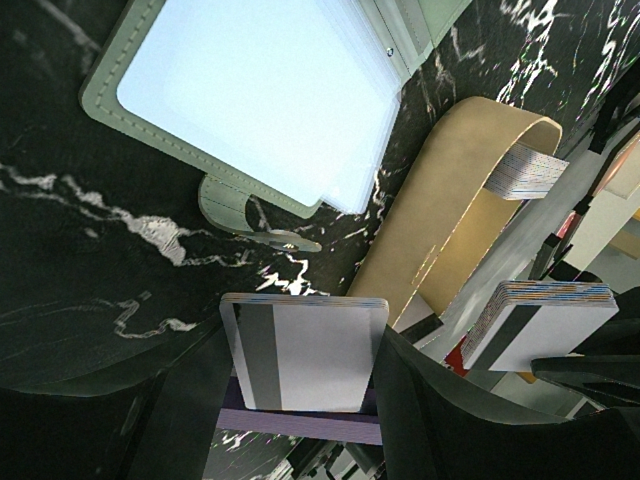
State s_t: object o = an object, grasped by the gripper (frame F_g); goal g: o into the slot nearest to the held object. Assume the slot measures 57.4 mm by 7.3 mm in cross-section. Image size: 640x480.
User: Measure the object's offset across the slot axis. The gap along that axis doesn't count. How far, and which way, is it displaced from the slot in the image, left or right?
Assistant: 12.8 mm left
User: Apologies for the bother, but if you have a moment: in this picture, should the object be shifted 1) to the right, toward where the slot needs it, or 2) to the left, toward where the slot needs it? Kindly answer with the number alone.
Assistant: 1
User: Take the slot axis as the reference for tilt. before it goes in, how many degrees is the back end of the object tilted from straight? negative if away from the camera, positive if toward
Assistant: -4°
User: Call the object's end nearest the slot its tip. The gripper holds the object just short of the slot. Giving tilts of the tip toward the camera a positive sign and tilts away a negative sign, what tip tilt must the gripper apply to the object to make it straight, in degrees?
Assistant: -4°
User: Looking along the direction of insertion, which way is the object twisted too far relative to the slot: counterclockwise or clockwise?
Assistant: counterclockwise
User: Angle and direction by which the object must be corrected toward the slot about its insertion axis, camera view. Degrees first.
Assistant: 5° clockwise
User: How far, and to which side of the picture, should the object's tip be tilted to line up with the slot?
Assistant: 6° to the right
